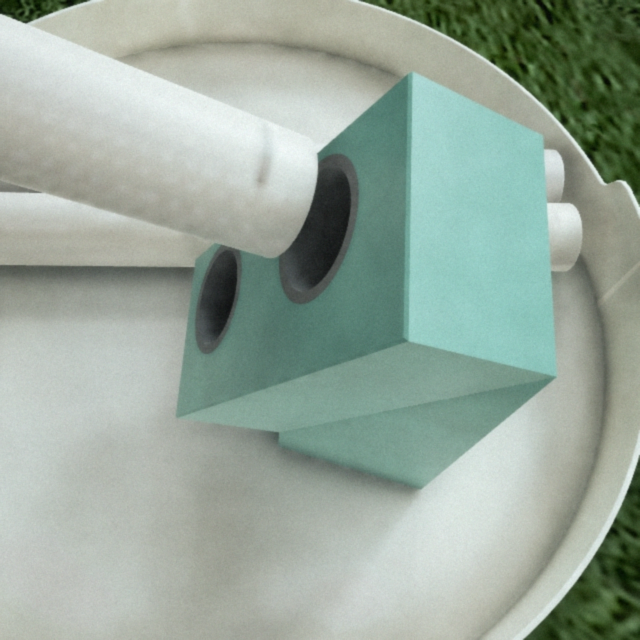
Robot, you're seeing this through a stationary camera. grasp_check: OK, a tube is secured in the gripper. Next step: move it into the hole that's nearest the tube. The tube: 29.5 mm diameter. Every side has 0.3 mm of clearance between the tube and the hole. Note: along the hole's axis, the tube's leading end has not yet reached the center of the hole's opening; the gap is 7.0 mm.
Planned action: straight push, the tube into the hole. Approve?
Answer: Not yet. Move the tube 4.8 mm toward the bottom of the picture and 5.3 mm toward the viewer. Then slide it straight in.
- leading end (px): [286, 198]
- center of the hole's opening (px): [315, 229]
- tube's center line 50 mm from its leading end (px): [66, 122]
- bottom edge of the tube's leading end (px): [267, 257]
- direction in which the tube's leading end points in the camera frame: [0.86, 0.21, 0.47]
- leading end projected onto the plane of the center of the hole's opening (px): [312, 206]
